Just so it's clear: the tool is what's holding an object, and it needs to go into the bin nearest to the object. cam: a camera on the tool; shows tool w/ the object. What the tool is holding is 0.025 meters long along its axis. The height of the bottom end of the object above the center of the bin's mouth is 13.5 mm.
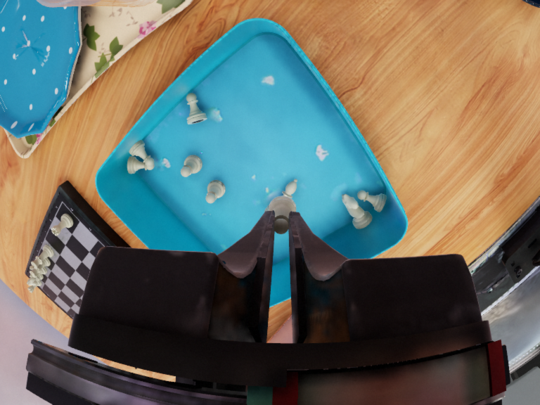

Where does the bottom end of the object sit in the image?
(282, 207)

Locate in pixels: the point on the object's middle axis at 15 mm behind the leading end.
(281, 221)

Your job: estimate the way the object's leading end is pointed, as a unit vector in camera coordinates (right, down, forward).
[0.08, -0.48, 0.87]

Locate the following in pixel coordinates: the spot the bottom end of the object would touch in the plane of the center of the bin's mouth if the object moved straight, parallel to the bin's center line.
(283, 197)

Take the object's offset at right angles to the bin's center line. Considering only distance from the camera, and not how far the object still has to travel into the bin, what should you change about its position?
Move it farther from the camera

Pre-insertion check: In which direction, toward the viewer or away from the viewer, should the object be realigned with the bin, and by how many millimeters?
Away from the viewer, 15.8 mm

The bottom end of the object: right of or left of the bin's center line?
right

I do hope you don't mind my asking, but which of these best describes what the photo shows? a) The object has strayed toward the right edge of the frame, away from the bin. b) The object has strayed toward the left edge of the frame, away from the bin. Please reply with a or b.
a

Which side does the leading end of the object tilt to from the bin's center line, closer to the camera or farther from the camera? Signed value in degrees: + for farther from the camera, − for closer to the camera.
-1

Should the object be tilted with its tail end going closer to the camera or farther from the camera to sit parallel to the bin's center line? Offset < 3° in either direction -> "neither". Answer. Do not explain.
neither

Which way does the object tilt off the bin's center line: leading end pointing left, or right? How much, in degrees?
1° left

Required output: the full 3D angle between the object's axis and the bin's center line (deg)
1
